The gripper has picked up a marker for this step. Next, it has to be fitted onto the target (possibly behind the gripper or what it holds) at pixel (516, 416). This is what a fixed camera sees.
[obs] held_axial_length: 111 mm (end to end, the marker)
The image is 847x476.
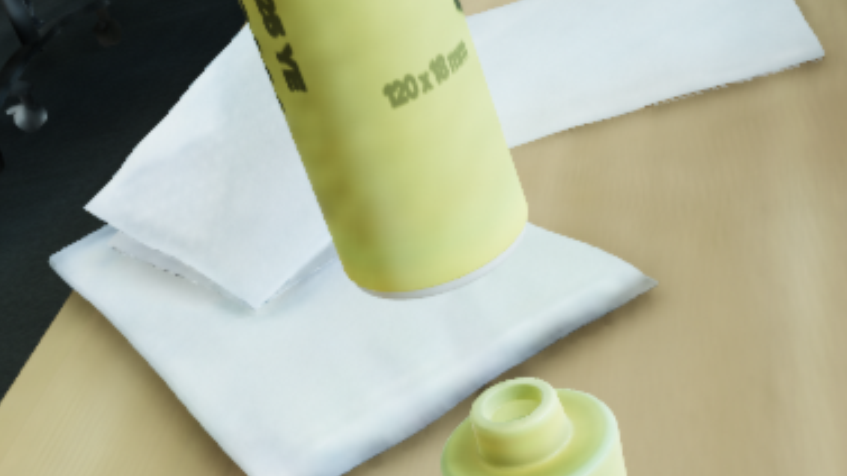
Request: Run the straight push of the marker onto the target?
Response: Not yet. Move the marker 1.7 mm right. Then guide it straight on.
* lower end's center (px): (438, 248)
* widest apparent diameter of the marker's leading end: 192 px
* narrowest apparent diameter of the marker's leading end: 93 px
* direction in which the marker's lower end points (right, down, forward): [0.39, 0.78, 0.49]
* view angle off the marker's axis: 60.5°
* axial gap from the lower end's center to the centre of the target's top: 21.5 mm
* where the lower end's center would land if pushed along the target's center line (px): (500, 421)
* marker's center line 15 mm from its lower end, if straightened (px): (389, 111)
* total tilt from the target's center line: 1.8°
